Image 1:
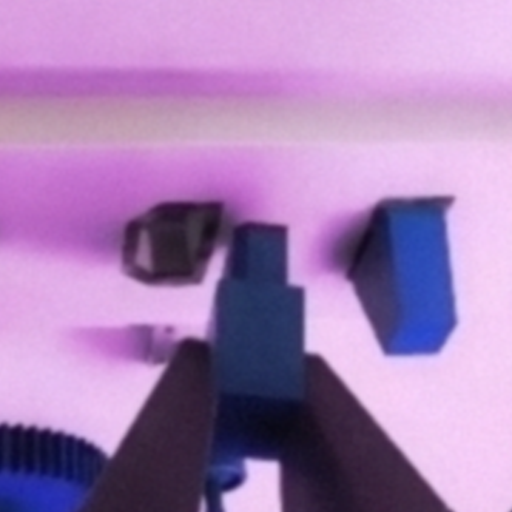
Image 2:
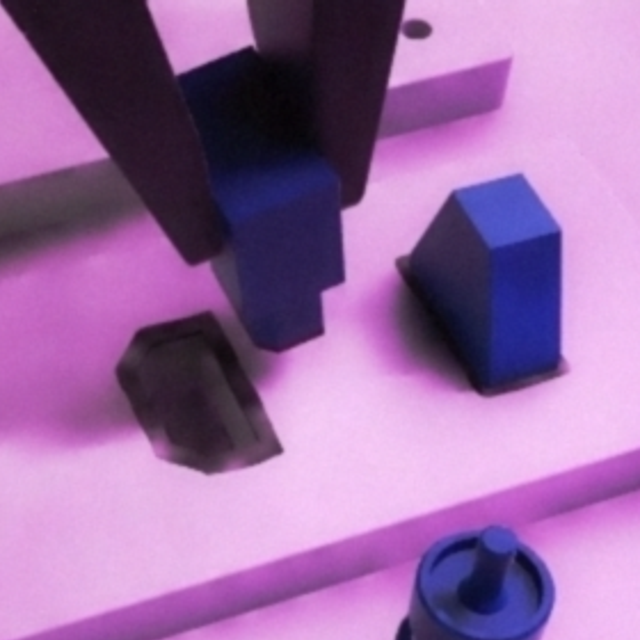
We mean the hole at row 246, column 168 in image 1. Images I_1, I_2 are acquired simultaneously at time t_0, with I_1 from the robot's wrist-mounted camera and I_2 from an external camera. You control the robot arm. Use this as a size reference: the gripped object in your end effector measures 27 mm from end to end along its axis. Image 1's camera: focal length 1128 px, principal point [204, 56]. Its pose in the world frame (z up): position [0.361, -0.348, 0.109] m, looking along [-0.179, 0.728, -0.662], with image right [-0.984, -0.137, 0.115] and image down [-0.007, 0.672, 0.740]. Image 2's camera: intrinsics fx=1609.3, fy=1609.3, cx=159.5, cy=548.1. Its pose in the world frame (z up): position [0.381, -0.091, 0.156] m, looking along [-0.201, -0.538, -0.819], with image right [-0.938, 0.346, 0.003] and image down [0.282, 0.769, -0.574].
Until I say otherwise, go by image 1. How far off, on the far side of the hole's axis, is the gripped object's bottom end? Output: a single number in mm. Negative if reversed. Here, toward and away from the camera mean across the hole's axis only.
-4
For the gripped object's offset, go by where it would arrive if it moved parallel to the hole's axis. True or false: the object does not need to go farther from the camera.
False
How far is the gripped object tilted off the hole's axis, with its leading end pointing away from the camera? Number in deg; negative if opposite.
-0.6
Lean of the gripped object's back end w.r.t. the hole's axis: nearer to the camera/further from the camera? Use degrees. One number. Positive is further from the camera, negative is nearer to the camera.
0.6
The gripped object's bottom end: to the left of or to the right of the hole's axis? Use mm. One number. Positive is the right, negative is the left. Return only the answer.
12
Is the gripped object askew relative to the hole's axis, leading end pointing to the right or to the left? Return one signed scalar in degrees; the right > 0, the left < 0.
10.1
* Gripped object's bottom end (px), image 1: [253, 252]
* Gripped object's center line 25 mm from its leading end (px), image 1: [247, 416]
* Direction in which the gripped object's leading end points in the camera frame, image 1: [0.06, -0.76, 0.65]
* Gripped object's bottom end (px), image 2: [263, 295]
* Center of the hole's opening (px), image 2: [191, 395]
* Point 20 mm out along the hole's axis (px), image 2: [195, 269]
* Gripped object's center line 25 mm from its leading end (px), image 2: [243, 143]
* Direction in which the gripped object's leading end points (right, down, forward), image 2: [0.14, 0.48, 0.87]
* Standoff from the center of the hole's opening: 6 mm
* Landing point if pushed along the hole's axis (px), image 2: [261, 329]
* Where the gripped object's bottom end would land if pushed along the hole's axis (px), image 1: [247, 220]
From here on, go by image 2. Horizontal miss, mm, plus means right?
8 mm
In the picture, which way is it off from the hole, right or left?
right
